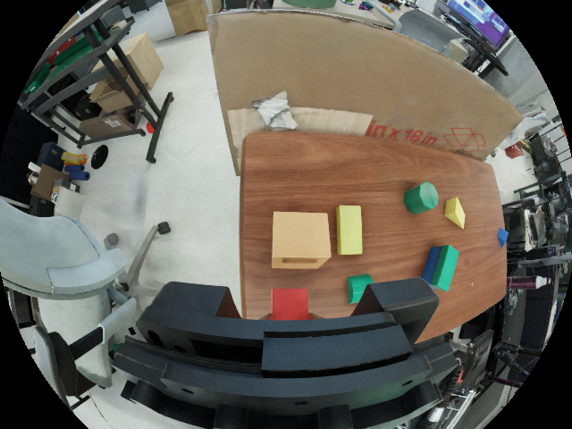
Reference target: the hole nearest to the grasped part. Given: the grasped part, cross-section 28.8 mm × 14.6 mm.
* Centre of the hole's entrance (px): [300, 261]
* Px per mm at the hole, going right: 1.1
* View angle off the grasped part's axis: 86°
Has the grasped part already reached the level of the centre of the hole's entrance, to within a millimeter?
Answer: No
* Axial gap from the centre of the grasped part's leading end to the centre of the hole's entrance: 25.0 mm
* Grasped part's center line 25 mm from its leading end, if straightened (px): [289, 318]
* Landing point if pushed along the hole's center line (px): [288, 259]
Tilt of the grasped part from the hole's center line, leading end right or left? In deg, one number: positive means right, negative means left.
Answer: 0
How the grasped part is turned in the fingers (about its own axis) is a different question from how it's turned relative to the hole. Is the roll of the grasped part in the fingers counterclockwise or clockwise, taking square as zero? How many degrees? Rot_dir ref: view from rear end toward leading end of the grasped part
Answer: Clockwise, 9°
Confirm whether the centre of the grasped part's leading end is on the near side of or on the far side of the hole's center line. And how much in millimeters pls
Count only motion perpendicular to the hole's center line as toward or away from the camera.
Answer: Unclear from this view: somewhere between 12.0 mm to the near side and 4.0 mm to the far side. A closer look or another angle would help.
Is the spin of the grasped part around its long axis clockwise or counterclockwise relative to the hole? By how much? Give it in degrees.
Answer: Clockwise, 4°
